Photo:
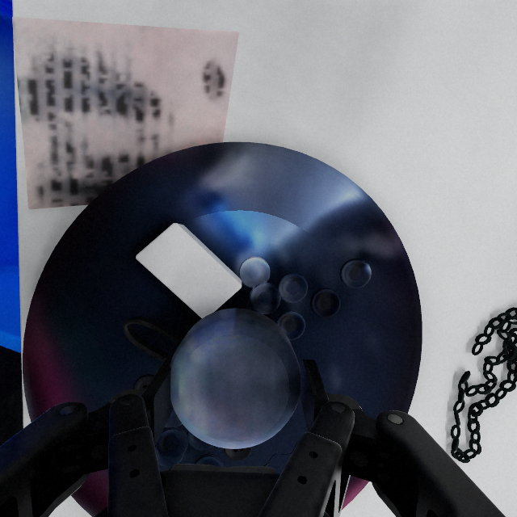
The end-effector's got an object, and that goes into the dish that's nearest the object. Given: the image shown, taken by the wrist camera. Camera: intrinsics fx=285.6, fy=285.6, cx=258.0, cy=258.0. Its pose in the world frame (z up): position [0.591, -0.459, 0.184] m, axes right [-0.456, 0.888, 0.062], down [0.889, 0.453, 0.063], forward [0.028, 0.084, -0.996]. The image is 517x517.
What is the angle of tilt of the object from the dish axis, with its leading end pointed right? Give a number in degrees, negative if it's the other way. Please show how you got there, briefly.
Leading end at [236, 366]
20 mm back along its center line: [232, 384]
If it were straight, that would be at [235, 384]
The difference has a component of 2.6 px left
At about 2.07 px/mm, that's 2.6 / 2.07 = 1.3 mm
Its tail end leans asin(1.3 / 20) = 4° that way, so its leading end points right
Answer: 4
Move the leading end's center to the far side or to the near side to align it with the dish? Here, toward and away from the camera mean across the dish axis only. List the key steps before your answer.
Leading end at [236, 366], dish at [232, 360]
Gap along the axis ≈ 12.7 mm
Pushed straight in, it lands at [236, 356]
Its miss has a component of 3.7 px to the near side
Scale that way ≈ 1.63 px/mm
Offset = 3.7 / 1.63 = 2.3 mm
Answer: far side
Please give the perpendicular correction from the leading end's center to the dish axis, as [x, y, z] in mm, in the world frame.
[3.0, -1.1, 0.0]
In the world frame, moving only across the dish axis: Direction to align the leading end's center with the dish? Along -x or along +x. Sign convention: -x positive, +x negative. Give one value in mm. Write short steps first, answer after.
Move right ≈ -2.2 mm, along [-0.41, 0.91, 0.00]
Move to the far side ≈ 2.3 mm, along [0.91, 0.41, 0.00]
x: -2.2 × -0.41 + 2.3 × 0.91 = 3.0 mm
Answer: -3.0
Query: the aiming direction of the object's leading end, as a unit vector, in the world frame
[-0.03, 0.06, -1.00]
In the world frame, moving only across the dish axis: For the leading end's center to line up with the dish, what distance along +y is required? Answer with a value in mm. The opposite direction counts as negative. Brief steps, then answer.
Move right ≈ -2.2 mm, along [-0.41, 0.91, 0.00]
Move to the far side ≈ 2.3 mm, along [0.91, 0.41, 0.00]
y: -2.2 × 0.91 + 2.3 × 0.41 = -1.1 mm
Answer: -1.1
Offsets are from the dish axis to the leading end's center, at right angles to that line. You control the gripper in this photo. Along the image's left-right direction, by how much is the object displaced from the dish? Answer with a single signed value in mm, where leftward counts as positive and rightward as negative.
-2.2 mm
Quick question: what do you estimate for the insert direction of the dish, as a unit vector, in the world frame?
[0.00, 0.00, -1.00]
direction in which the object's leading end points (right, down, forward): [0.00, -0.06, 1.00]
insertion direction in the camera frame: [-0.06, -0.06, 1.00]
